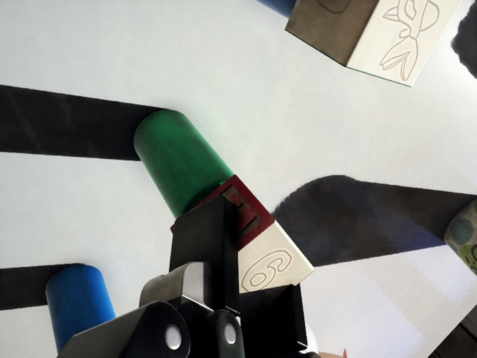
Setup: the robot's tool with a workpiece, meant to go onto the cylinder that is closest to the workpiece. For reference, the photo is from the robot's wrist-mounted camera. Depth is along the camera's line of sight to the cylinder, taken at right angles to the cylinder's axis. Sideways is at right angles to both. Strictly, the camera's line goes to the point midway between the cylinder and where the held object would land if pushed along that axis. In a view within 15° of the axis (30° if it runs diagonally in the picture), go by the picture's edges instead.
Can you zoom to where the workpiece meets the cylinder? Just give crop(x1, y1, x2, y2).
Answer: crop(140, 90, 330, 280)
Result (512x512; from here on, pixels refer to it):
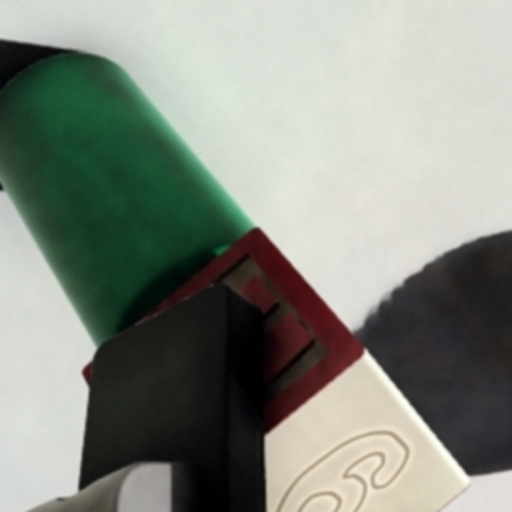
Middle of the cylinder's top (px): [208, 329]
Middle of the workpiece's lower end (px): [228, 359]
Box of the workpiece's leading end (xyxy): [78, 221, 360, 481]
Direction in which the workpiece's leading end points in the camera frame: [-0.40, -0.47, 0.78]
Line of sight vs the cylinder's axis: 47.5°
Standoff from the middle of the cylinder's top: 6.2 mm
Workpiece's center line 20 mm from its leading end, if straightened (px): [295, 460]
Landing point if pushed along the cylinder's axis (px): [209, 331]
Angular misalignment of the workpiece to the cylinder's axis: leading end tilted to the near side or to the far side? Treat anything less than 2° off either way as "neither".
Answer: Far side
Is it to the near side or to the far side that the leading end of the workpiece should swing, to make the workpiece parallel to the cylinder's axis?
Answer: Near side
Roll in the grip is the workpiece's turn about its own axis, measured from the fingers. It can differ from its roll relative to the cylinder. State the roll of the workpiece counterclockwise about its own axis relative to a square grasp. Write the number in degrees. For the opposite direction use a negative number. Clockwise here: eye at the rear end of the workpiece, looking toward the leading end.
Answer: -9.6
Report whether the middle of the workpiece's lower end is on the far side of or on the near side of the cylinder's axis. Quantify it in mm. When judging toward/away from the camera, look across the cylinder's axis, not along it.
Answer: 0.5 mm to the far side
